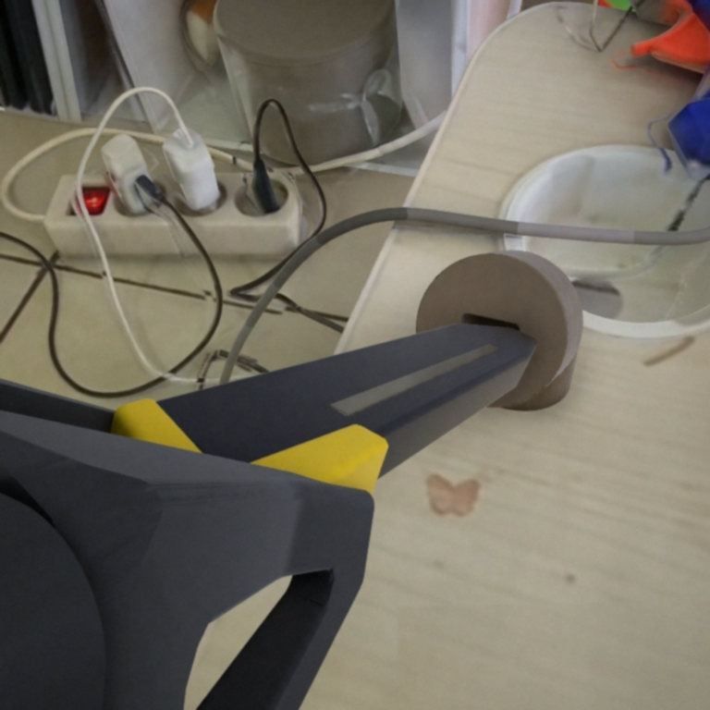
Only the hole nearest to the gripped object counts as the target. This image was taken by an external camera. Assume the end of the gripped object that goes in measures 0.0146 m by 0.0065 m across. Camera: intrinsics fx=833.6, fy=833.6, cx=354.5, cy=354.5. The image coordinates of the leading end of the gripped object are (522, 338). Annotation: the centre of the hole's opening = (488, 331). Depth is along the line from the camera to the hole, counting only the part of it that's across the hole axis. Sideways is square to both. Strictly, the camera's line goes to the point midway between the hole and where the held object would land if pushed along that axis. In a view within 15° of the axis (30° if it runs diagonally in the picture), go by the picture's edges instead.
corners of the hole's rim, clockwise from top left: (462, 311), (520, 324), (514, 352), (457, 339)
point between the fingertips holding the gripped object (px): (288, 509)
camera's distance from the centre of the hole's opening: 21.6 cm
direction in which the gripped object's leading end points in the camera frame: [0.49, -0.16, 0.86]
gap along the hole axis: 2.1 mm
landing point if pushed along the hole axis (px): (524, 337)
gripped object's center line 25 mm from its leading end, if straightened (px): (496, 353)
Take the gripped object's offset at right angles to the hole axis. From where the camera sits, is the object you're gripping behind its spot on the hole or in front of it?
In front
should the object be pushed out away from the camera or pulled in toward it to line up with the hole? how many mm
pushed out away from the camera, 7.5 mm
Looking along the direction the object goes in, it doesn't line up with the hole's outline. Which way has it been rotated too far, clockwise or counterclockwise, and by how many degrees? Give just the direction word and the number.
clockwise 10
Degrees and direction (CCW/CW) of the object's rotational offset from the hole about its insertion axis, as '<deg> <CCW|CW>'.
10 CW
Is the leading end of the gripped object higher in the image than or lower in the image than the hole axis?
lower
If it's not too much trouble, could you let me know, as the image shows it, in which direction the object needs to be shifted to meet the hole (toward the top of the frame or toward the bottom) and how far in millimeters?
Toward the top of the frame, 5.5 mm
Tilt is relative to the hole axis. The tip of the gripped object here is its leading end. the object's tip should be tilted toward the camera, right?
no
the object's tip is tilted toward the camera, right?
yes
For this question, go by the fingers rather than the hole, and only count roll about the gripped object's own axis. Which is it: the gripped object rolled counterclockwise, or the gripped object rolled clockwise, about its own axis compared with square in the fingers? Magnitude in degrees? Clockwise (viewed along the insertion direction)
11 deg clockwise
